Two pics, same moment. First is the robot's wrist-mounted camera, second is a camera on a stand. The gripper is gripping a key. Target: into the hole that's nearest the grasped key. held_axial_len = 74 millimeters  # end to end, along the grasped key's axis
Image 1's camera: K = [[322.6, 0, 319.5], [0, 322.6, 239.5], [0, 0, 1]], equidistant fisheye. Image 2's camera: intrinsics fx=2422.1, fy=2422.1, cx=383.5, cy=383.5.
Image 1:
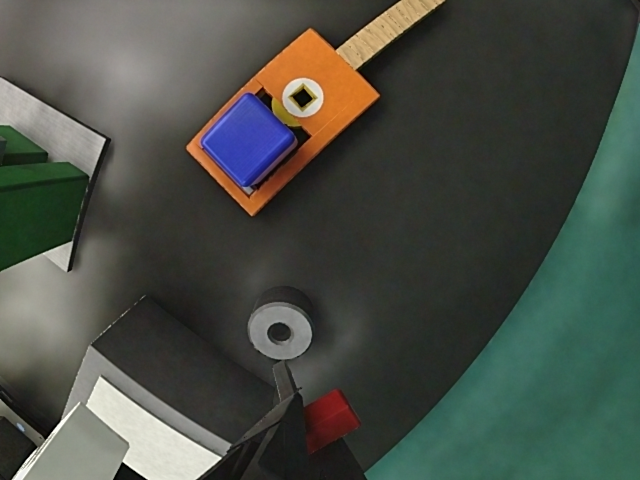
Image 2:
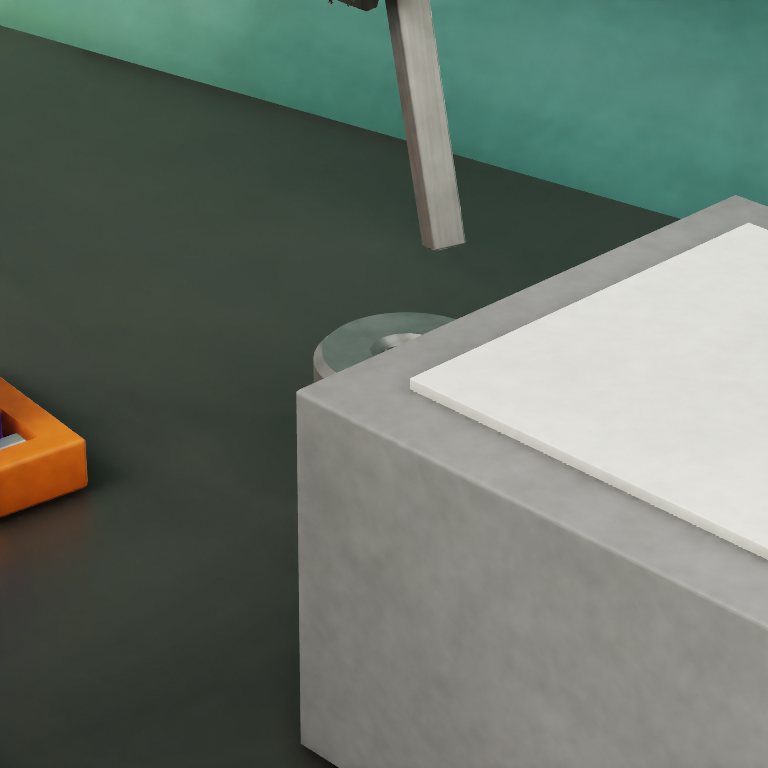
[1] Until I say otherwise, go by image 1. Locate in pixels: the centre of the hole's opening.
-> (280,334)
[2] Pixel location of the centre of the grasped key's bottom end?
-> (281,367)
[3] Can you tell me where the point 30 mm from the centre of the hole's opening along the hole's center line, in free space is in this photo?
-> (275,360)
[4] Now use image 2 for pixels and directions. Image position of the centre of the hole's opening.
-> (408,350)
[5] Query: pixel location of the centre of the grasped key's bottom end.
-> (444,245)
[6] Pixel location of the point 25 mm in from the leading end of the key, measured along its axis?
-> (428,137)
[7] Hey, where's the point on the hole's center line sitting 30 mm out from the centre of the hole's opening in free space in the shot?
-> (409,232)
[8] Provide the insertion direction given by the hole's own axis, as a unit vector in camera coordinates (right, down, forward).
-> [-0.01, 0.88, 0.47]
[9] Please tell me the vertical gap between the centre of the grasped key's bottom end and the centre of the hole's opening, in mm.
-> 26
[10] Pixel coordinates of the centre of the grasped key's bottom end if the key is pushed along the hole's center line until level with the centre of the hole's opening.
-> (442,348)
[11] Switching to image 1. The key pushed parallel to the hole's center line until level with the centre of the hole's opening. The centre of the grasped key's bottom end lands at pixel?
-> (284,344)
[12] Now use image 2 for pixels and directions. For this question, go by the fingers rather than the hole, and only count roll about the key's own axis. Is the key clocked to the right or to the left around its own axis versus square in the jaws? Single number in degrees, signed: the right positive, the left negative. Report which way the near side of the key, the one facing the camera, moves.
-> -14
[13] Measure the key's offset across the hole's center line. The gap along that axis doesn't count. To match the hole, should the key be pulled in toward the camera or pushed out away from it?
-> Pulled in
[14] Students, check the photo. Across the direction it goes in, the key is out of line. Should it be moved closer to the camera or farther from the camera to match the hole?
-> Closer
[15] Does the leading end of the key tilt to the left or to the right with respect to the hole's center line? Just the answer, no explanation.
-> Right
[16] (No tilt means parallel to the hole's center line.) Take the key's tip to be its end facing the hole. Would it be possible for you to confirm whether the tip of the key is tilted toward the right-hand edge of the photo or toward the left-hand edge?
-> It is tilted toward the right-hand edge.
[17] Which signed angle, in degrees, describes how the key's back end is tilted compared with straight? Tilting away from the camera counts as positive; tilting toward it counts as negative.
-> +13°
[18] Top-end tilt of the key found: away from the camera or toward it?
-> The top end is tilted 13° away from the camera.
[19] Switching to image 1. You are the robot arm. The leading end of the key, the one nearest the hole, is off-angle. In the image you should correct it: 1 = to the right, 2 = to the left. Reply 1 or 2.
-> 1
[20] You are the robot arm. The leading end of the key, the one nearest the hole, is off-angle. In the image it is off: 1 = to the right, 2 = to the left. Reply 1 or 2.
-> 2
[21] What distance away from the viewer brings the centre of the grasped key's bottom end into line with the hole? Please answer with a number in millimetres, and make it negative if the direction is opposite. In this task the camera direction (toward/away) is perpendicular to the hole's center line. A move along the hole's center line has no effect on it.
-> -7
